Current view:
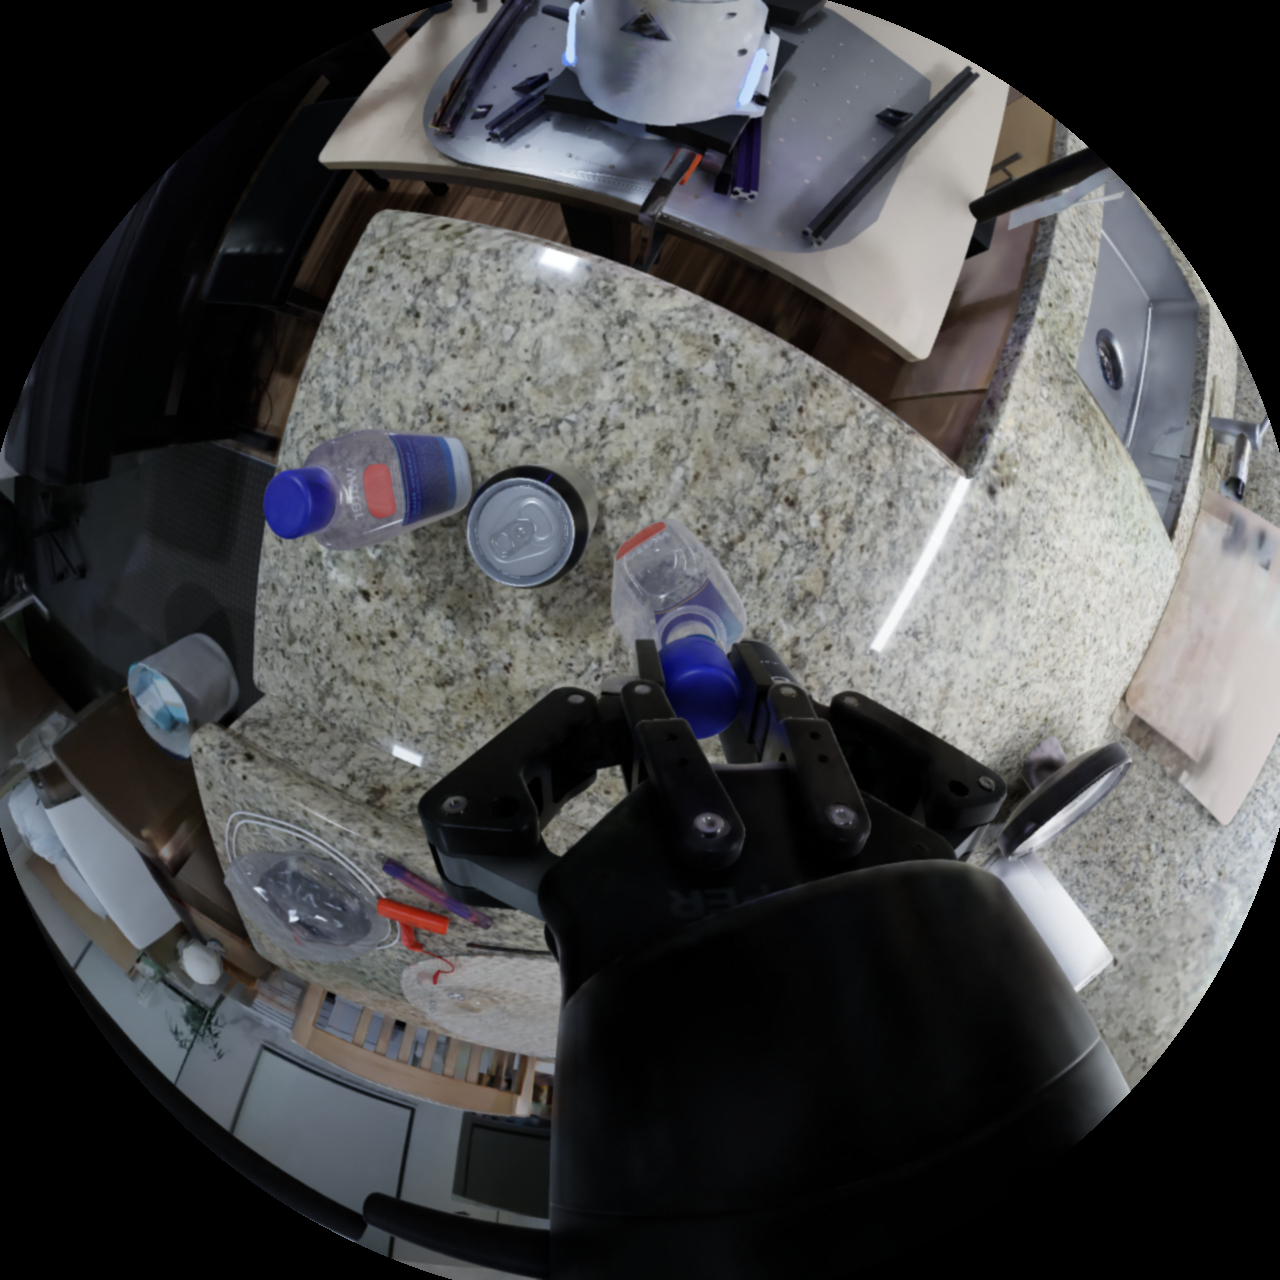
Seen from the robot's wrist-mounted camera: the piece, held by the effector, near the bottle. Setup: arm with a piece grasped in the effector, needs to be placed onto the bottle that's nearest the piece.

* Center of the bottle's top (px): (696, 659)
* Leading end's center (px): (689, 673)
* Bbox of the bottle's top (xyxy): [665, 629, 726, 686]
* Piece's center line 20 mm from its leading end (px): (698, 701)
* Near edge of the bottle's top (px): (687, 631)
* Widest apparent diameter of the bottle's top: 63 px
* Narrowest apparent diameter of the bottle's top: 56 px
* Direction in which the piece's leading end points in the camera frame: [-0.06, -0.41, 0.91]
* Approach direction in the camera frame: [-0.04, -0.38, 0.92]
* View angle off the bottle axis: 26.4 deg
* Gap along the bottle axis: 13 mm
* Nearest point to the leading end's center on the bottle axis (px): (701, 674)
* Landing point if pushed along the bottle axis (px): (685, 658)
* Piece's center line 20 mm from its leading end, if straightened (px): (697, 700)
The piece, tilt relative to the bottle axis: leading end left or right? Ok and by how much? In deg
Left, 0.7 deg
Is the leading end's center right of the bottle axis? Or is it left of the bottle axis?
Left
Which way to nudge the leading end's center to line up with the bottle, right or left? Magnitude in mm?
Right, 4 mm
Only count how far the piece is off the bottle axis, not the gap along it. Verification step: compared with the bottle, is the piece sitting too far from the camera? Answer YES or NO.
NO
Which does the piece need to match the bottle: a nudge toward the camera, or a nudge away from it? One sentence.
It needs a nudge away from the camera.
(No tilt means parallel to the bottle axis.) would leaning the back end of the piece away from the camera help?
no
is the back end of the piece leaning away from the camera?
yes
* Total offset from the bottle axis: 5 mm
